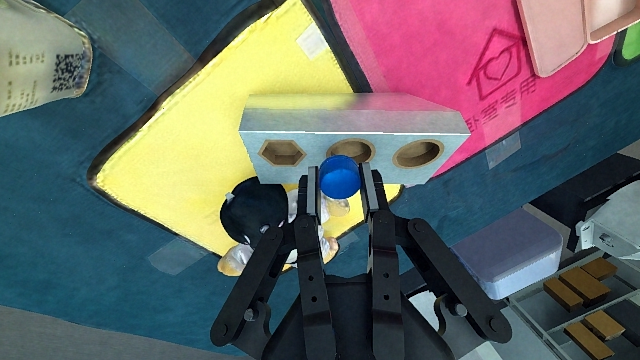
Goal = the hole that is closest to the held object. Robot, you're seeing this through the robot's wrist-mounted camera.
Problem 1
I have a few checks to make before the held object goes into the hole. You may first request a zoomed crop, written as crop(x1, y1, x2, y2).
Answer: crop(280, 90, 420, 230)
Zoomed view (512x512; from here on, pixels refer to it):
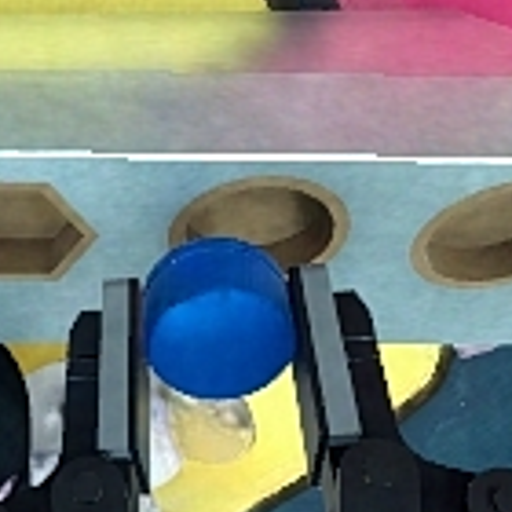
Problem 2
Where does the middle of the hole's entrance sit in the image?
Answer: (258, 237)
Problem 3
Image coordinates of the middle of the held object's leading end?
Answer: (214, 295)
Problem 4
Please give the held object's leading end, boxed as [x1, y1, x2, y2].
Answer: [142, 235, 286, 349]
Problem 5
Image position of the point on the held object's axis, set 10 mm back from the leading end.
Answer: (217, 327)
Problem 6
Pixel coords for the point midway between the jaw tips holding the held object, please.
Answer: (216, 324)
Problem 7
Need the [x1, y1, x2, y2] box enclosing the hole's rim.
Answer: [183, 186, 334, 279]
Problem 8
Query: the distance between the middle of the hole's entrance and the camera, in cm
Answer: 17.6 cm
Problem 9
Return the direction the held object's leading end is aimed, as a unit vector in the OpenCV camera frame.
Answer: [0.02, -0.65, 0.76]
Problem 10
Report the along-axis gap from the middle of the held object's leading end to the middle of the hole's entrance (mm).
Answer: 19.8
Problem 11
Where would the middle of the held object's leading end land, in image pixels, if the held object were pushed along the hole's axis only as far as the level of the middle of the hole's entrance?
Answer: (208, 220)
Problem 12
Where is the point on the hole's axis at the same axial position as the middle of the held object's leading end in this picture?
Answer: (267, 310)
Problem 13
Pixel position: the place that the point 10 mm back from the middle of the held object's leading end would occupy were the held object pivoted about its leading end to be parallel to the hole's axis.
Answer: (217, 337)
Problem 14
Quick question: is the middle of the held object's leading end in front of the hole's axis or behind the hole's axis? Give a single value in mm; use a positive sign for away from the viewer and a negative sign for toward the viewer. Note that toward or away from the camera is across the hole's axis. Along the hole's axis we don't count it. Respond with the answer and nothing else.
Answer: -7.9
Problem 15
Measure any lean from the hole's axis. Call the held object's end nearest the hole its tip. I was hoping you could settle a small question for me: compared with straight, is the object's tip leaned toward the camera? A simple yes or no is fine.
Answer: No
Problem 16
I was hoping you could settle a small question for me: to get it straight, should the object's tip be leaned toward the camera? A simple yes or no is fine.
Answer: Yes
